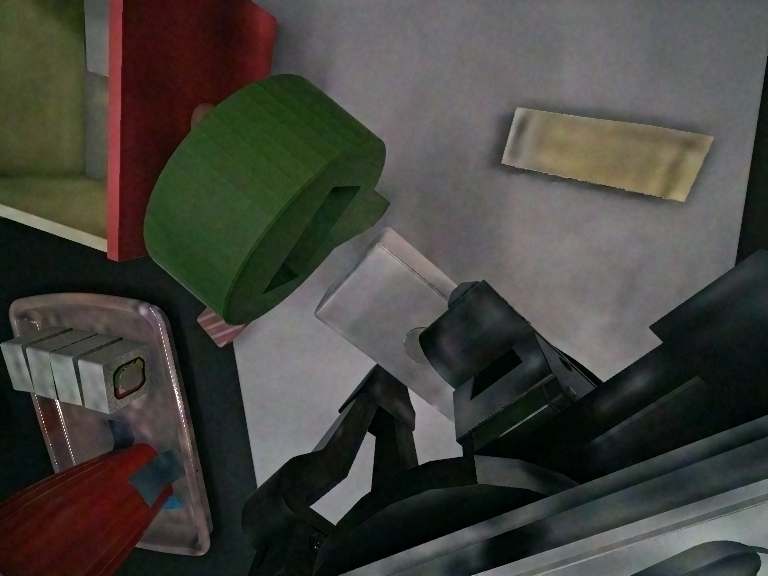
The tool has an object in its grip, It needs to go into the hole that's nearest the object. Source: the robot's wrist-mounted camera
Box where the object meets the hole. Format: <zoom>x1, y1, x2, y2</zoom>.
<zoom>250, 140, 520, 410</zoom>
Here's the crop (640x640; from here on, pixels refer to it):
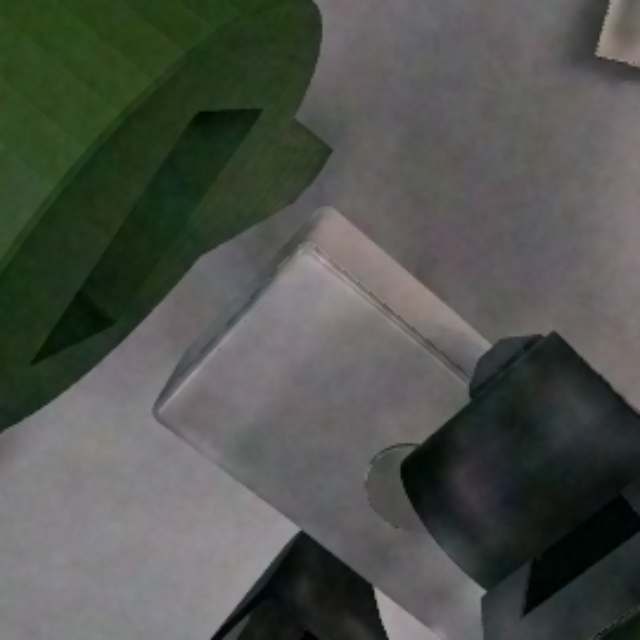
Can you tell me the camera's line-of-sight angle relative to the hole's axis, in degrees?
76°
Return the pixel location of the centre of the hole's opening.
(150, 233)
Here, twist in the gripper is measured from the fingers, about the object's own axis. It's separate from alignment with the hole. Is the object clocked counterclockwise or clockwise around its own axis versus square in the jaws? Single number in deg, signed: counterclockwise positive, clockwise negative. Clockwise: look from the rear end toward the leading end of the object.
+1
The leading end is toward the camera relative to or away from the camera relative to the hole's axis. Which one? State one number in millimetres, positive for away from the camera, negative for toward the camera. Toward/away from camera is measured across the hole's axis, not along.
+16
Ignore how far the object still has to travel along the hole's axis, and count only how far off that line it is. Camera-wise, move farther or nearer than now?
Nearer
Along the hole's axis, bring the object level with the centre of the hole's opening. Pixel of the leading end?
(170, 249)
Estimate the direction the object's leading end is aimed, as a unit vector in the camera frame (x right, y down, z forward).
[-0.76, -0.63, -0.19]
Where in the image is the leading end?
(234, 303)
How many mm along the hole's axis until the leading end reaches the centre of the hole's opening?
13 mm
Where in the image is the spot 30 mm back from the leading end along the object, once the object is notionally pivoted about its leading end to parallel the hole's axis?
(379, 424)
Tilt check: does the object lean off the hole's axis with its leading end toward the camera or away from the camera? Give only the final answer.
Toward
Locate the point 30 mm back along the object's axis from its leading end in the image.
(375, 418)
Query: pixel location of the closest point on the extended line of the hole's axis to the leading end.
(221, 293)
